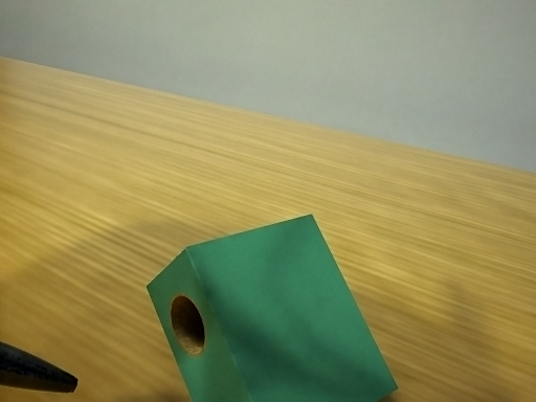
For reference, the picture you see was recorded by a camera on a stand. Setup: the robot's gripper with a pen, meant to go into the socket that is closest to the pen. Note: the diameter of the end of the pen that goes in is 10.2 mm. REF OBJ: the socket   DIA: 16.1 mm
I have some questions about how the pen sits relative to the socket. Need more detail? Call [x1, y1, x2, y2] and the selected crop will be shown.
[0, 102, 300, 402]
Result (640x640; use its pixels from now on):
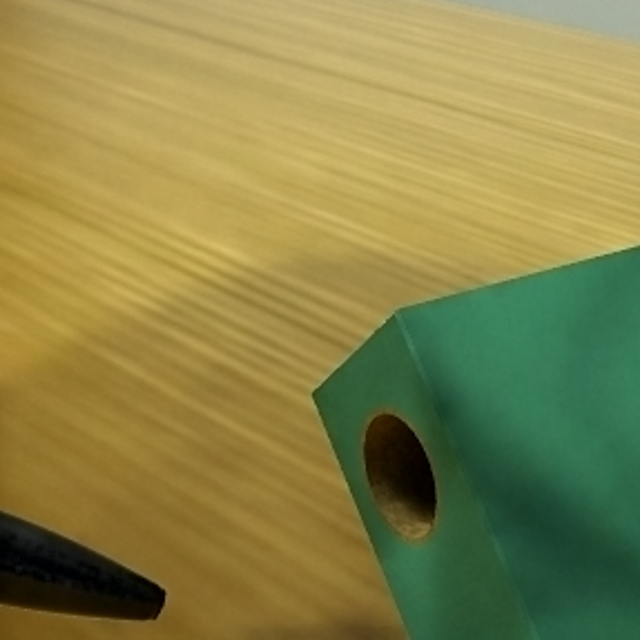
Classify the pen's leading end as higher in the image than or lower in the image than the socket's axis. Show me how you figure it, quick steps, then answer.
Leading end at (163, 606), socket at (399, 475)
Gap along the axis ≈ 33.0 mm
Pushed straight in, it lands at (413, 510)
Its miss has a component of 38.2 px down in the image
Scale that way ≈ 8.08 px/mm
Offset = 38.2 / 8.08 = 4.7 mm
Answer: lower
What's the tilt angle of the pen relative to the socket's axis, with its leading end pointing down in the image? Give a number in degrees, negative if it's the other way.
36
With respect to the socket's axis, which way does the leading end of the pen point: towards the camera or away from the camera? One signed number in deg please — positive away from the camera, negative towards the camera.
-2
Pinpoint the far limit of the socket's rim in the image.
(370, 487)
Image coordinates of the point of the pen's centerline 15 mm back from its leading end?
(27, 566)
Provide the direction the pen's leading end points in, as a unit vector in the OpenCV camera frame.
[0.82, 0.40, 0.40]
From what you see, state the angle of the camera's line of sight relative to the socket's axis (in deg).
61°
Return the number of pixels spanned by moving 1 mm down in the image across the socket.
8.0
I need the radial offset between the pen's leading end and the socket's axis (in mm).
4.8 mm
